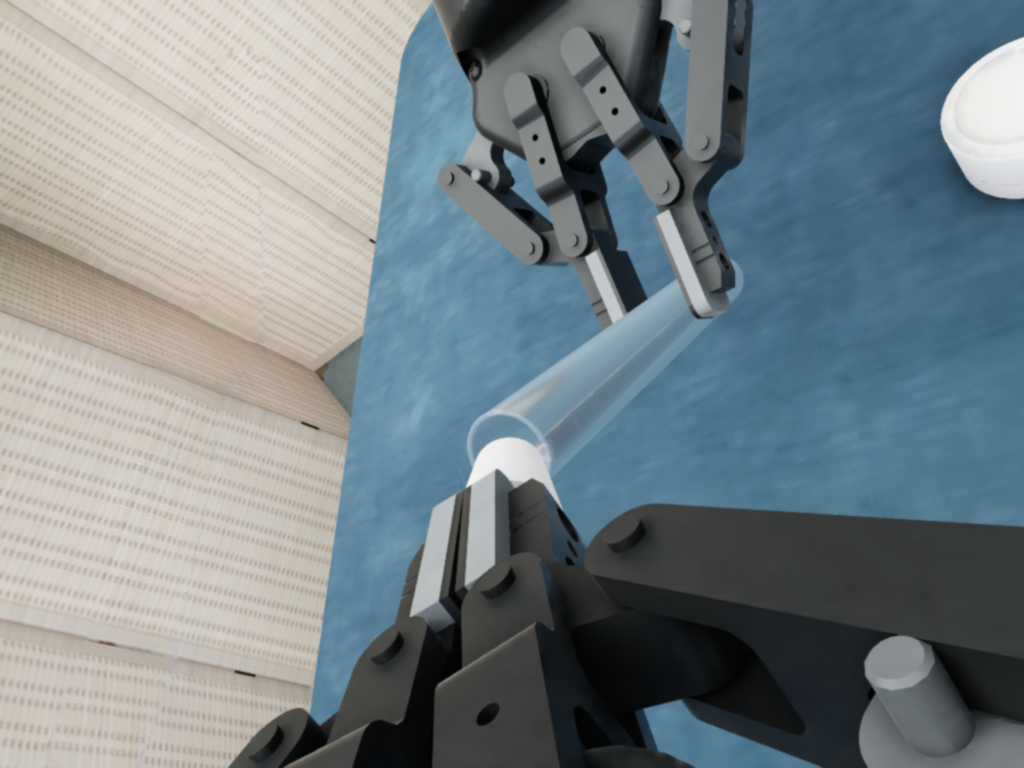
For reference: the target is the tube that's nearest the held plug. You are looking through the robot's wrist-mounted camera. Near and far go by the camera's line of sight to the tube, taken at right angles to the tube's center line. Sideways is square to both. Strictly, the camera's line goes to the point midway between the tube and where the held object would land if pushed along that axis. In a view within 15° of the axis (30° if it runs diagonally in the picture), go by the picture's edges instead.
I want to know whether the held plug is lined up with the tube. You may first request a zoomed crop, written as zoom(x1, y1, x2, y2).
zoom(430, 360, 640, 570)
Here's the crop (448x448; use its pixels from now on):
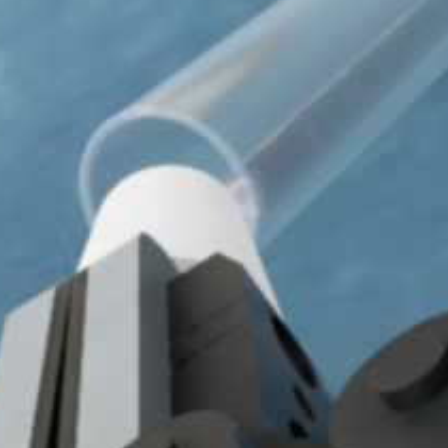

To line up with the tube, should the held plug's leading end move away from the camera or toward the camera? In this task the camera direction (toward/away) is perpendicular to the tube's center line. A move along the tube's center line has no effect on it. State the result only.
Away

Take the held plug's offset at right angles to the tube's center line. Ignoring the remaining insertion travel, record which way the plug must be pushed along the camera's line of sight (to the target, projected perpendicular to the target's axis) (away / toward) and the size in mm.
Away, 2.5 mm

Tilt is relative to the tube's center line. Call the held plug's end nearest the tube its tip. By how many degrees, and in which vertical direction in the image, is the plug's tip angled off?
20° up

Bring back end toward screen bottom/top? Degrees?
Toward screen top, 20°

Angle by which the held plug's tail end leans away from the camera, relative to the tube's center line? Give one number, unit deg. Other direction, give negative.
-20
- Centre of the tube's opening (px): (164, 202)
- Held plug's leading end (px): (170, 231)
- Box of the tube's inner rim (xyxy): [88, 119, 245, 284]
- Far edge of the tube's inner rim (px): (111, 247)
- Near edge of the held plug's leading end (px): (220, 178)
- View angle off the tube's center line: 37°
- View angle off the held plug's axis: 26°
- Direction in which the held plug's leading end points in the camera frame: [-0.01, -0.34, 0.94]
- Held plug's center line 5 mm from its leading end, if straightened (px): (146, 251)
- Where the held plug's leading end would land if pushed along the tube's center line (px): (195, 209)
